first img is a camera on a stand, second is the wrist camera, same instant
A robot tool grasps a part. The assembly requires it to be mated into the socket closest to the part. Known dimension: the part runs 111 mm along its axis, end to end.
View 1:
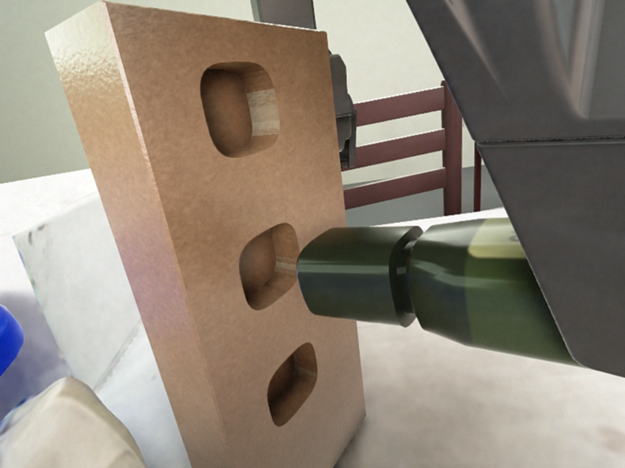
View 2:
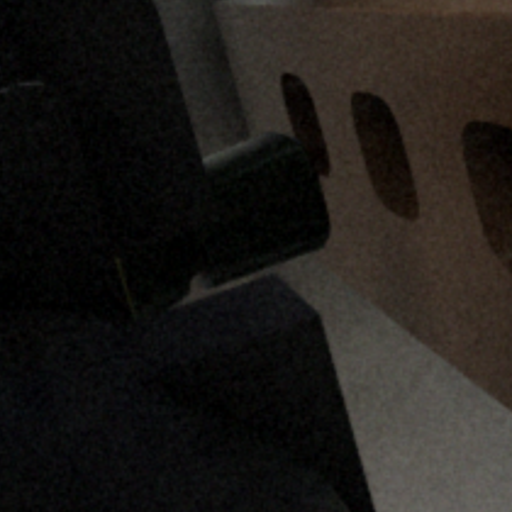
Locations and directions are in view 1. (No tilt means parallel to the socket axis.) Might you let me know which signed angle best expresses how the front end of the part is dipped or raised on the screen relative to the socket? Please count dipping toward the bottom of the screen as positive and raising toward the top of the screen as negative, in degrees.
+5°
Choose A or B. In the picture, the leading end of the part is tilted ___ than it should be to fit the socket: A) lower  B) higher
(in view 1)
A
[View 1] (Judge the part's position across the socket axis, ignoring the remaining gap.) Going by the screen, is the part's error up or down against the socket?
The error is up on the screen.
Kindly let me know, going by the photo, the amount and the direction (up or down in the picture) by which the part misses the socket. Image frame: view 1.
Up, 1.5 mm
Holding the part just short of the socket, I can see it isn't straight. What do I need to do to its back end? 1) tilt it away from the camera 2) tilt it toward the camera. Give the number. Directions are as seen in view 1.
1
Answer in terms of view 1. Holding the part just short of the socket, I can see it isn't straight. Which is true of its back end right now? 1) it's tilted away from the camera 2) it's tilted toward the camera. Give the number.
2
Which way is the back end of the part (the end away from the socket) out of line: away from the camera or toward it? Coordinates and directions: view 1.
Toward it
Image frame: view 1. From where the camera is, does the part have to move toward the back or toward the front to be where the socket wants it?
back
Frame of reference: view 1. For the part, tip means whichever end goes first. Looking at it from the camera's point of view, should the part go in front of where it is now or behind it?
behind
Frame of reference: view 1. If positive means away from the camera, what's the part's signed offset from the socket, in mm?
-1.0 mm
